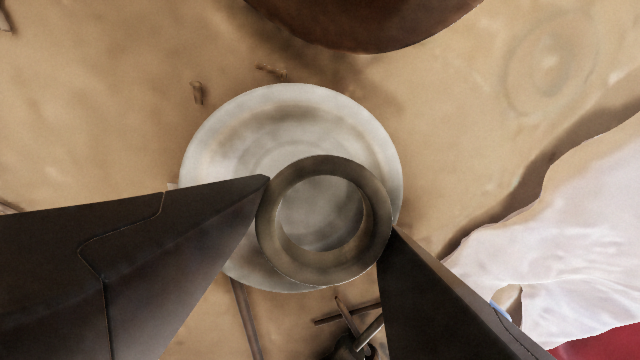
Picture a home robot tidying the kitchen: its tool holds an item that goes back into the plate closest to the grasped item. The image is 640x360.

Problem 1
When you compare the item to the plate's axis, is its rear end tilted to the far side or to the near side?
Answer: Near side
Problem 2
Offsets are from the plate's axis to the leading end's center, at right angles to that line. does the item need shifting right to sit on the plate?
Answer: no
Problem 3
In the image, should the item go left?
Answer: Yes
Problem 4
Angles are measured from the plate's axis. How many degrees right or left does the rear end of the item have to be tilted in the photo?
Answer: 2° right.
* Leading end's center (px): [322, 212]
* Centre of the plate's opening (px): [299, 204]
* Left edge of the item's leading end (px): [264, 222]
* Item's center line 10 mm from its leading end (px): [324, 221]
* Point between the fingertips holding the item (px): [322, 211]
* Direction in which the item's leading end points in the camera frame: [-0.06, -0.16, 0.98]
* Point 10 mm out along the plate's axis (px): [299, 213]
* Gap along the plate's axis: 10 mm
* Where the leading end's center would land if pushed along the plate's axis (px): [319, 203]
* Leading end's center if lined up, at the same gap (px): [299, 214]
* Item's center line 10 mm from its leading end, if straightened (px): [325, 224]
